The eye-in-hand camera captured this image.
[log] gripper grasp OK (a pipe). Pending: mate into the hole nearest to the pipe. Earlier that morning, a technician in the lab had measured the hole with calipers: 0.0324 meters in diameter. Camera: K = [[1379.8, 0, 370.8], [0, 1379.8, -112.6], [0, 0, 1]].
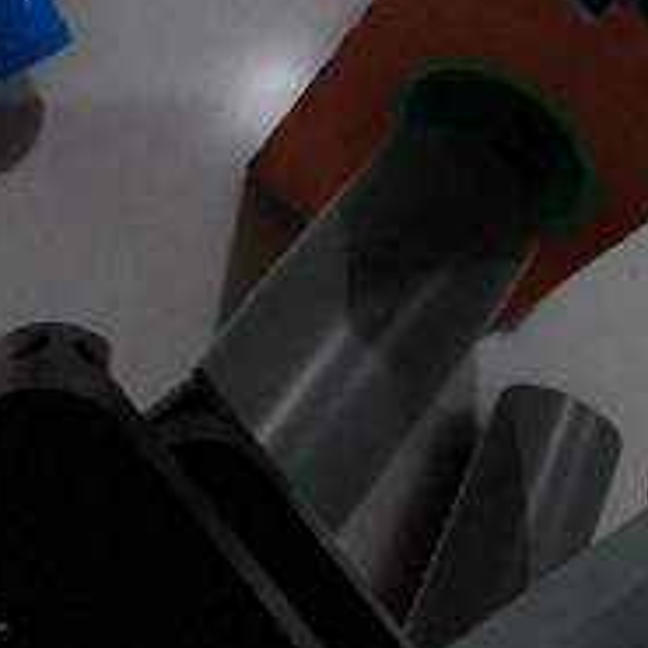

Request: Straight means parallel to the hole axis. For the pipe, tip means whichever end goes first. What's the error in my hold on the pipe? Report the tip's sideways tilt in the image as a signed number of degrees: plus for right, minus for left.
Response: 3°
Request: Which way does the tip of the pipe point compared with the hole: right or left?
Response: Right
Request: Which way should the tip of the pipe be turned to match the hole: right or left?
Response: Left
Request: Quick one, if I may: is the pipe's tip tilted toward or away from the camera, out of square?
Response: Away
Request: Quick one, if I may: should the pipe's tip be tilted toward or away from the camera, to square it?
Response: Toward
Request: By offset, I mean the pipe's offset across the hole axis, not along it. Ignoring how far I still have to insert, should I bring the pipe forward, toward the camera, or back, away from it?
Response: I should bring it forward.
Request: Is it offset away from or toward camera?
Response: Away
